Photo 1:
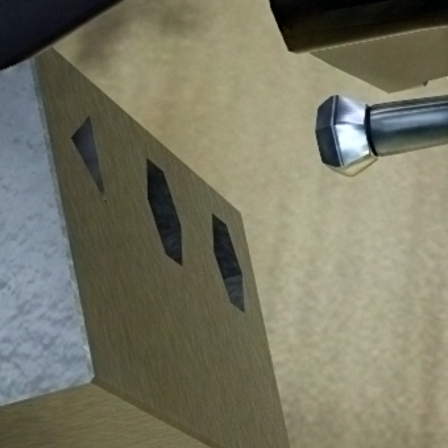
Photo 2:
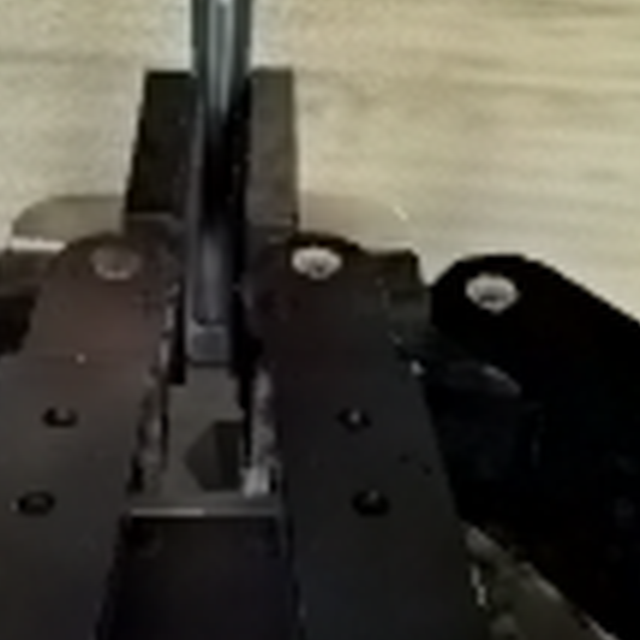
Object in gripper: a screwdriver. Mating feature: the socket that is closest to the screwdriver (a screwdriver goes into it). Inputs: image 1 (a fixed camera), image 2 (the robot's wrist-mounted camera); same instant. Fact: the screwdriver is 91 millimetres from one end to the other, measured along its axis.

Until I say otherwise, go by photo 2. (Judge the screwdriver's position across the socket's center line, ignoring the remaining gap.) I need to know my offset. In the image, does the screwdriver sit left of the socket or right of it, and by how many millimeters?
Left of it, 0.9 mm
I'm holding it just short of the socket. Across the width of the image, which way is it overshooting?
To the left.
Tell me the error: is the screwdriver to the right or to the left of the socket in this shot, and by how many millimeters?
To the left, 0.9 millimeters
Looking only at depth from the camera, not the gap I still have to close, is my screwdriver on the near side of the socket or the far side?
It's on the near side.
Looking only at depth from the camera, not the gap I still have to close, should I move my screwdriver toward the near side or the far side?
Toward the far side.
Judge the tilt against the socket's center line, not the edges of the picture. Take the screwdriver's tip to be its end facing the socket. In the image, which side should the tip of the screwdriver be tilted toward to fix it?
Right
